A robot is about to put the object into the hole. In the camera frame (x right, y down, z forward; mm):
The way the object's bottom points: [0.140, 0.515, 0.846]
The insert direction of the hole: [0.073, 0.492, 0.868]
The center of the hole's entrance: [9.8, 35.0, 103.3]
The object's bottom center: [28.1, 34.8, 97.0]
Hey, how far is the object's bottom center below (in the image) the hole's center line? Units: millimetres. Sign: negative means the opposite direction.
3.0

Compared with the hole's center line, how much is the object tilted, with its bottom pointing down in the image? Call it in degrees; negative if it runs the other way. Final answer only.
2

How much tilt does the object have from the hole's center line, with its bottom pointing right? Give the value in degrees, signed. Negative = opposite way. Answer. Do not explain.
4

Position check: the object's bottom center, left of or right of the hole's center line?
Right
